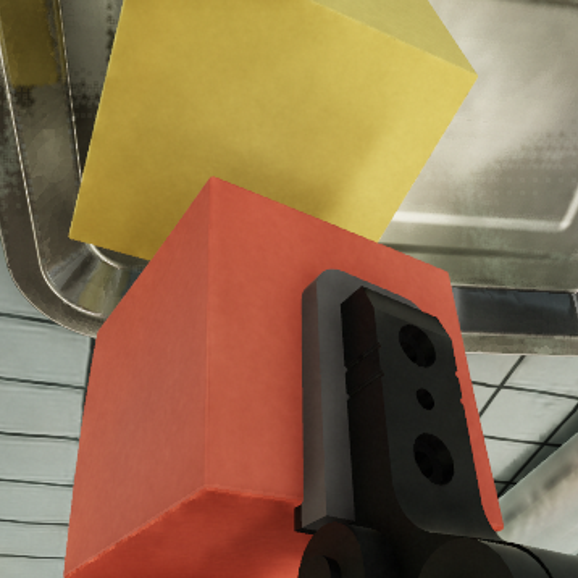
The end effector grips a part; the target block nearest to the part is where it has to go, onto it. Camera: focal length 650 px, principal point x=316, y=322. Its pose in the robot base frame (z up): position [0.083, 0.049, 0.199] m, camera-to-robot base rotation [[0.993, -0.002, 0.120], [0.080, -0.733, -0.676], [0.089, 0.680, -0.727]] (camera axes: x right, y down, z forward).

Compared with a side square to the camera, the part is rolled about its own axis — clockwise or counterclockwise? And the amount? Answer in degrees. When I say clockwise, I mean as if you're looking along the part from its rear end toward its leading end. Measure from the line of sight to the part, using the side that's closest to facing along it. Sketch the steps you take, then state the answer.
Across its leading end, its midline runs from x=145, y=263 to x=366, y=333
Square to the camera, that would run from x=137, y=306 to x=392, y=298
So it's rolled about 32° clockwise
So: clockwise, 32 degrees

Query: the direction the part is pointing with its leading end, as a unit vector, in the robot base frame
[0.00, 0.25, -0.97]

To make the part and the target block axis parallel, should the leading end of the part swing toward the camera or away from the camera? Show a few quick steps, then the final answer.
If it were straight, the part would be seen about 41° from end-on
It's seen about 55° from end-on
Its rear end leans 55 - 41 = 14° away from the camera, so its leading end points toward the camera
So: away

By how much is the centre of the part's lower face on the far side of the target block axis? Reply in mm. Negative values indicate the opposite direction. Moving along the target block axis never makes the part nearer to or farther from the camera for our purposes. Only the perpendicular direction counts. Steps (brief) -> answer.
Leading end at x=267, y=302, target block at x=260, y=162
Gap along the axis ≈ 31.9 mm
Pushed straight on, it lands at x=262, y=210
Its miss has a component of 47.5 px away from the camera
Scale that way ≈ 3.93 px/mm
Offset = 47.5 / 3.93 = 12.1 mm
So: 12.1

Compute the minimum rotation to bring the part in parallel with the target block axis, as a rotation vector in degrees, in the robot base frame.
[-14, 0, 0]

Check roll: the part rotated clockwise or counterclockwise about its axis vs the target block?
clockwise

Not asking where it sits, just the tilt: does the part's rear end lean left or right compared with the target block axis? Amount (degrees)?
left, 1 degree
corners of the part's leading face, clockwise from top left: x=211, y=171, x=450, y=270, x=301, y=382, x=96, y=331
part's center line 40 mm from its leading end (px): x=273, y=508
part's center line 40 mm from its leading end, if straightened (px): x=276, y=479
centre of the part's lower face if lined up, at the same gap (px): x=265, y=251
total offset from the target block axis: 12.1 mm
